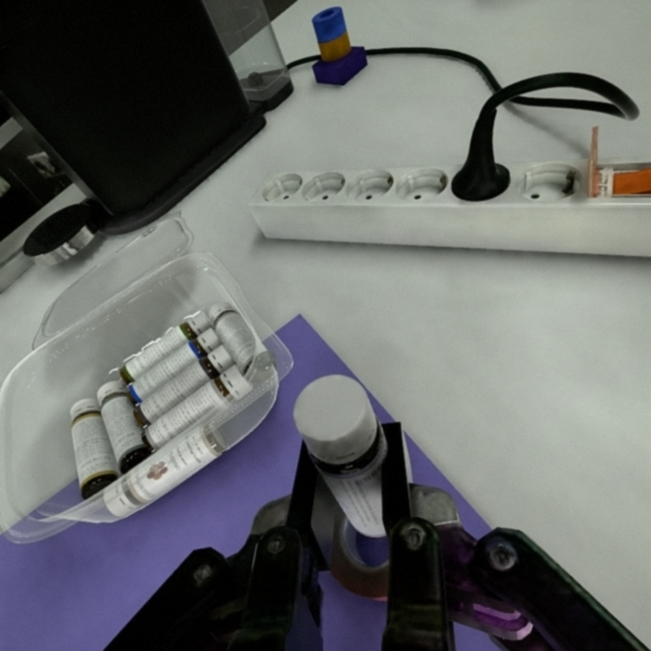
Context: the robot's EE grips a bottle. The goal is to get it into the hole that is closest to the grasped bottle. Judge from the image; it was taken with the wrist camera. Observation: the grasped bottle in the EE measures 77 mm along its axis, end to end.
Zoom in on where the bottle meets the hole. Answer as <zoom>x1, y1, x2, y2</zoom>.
<zoom>250, 360, 500, 610</zoom>
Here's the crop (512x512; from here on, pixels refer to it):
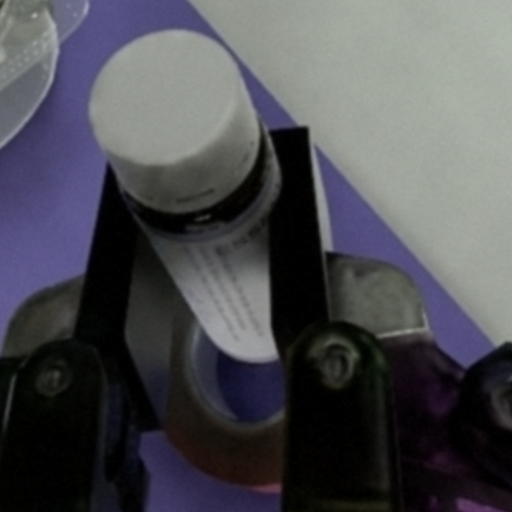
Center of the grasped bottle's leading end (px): (260, 304)
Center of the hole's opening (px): (247, 354)
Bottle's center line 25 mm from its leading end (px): (236, 252)
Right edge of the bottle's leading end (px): (319, 301)
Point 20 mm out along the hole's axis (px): (227, 338)

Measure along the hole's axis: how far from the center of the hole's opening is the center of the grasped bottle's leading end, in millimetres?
Hard to tell from nearly end-on: roughly 27 to 49 mm. A side view would help.
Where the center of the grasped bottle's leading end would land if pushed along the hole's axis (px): (291, 336)
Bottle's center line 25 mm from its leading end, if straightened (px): (231, 274)

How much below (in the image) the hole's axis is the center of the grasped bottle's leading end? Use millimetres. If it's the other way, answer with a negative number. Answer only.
-3.1

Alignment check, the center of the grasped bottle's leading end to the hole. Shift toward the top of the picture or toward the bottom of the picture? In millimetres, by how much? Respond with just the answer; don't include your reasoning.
3.1 mm down

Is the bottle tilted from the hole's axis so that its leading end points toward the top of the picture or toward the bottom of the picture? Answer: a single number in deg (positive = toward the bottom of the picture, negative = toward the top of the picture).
8
